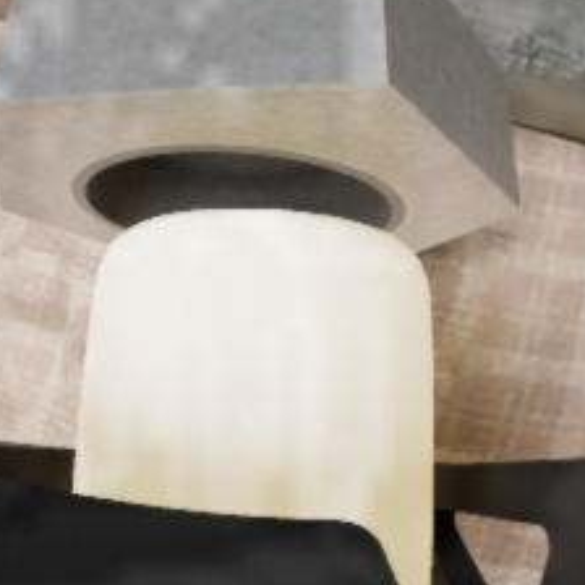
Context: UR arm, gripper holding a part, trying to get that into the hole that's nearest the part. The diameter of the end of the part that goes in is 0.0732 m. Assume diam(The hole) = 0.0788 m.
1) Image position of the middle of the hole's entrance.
[237, 214]
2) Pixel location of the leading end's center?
[264, 255]
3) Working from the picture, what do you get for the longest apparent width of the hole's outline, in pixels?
309 px
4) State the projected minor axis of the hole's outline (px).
99 px
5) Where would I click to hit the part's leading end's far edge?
[259, 287]
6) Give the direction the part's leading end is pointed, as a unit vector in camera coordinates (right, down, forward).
[0.04, -0.91, 0.41]
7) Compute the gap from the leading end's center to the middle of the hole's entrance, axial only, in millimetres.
14 mm
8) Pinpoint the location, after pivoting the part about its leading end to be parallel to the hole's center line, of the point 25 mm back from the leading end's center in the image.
[258, 366]
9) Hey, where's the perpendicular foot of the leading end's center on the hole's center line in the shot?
[233, 268]
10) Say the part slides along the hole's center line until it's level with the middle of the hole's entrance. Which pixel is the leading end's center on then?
[267, 195]
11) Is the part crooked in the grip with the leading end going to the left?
Yes
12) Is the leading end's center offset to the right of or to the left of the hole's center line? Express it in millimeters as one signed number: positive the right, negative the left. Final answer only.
7
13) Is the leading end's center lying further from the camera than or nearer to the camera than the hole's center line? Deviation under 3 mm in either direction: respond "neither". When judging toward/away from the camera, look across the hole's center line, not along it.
Nearer
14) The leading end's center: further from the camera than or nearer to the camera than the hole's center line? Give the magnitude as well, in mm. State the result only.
Nearer, 16 mm
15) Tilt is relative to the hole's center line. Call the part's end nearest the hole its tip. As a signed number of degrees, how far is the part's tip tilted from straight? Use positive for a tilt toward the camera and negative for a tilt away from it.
-2°
